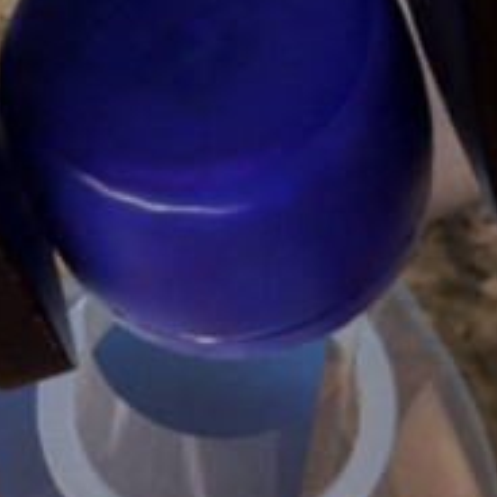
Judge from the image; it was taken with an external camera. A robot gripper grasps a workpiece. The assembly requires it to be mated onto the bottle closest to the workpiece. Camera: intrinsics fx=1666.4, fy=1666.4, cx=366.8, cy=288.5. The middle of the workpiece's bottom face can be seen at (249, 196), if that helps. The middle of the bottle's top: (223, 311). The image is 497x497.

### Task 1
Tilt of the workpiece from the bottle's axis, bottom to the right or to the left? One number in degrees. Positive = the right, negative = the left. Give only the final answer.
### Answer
12
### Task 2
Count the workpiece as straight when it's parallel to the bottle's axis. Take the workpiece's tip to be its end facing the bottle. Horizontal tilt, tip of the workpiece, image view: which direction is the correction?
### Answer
Left
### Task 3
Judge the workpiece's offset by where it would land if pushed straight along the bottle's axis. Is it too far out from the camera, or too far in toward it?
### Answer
Too far out from the camera, 7 mm.
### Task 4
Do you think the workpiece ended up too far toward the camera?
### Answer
No
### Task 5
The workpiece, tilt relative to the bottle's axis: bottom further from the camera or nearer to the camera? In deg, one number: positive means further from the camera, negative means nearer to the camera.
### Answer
0
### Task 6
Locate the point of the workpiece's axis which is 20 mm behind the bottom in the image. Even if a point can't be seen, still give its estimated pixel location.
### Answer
(197, 52)
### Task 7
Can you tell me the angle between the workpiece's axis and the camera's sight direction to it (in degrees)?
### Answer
32°
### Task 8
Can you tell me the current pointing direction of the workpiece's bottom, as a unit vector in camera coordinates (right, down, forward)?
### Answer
[0.12, 0.46, 0.88]
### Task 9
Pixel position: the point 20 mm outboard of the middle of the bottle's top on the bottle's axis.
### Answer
(229, 188)
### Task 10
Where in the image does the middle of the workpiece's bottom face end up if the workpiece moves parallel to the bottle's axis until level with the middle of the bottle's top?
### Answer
(246, 236)
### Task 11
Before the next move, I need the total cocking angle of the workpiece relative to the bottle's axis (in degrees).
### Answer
12°
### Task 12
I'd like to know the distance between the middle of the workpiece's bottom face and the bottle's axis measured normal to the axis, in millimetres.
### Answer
7 mm
